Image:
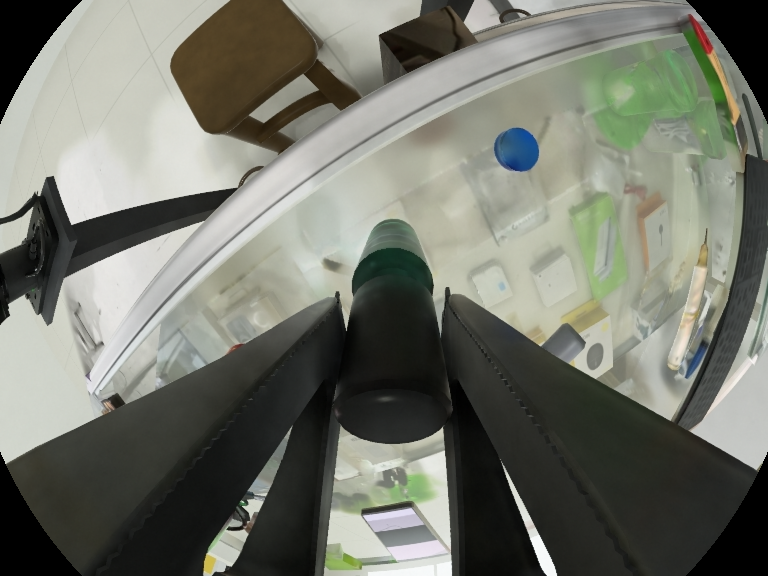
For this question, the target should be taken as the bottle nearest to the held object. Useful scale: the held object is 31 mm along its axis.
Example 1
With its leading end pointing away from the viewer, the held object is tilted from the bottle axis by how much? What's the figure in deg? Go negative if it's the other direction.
-11.3

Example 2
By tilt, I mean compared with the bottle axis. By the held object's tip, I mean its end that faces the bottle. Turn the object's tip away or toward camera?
away

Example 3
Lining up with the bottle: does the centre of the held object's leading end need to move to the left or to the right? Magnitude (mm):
left, 0.2 mm

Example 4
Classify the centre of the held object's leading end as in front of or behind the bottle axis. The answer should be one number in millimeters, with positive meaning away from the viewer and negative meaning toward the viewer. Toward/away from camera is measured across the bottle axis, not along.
-4.9

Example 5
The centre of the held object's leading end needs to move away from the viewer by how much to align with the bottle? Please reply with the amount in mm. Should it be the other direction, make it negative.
4.9
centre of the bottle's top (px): [392, 295]
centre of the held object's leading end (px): [393, 310]
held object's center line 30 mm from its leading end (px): [392, 414]
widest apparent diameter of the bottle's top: 63 px
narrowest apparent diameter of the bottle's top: 57 px
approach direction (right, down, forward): [0.03, -0.37, 0.93]

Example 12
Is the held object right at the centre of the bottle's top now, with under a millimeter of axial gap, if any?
no
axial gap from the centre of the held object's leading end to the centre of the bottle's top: 20.5 mm
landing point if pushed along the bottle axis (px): [393, 281]
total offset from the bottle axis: 4.9 mm
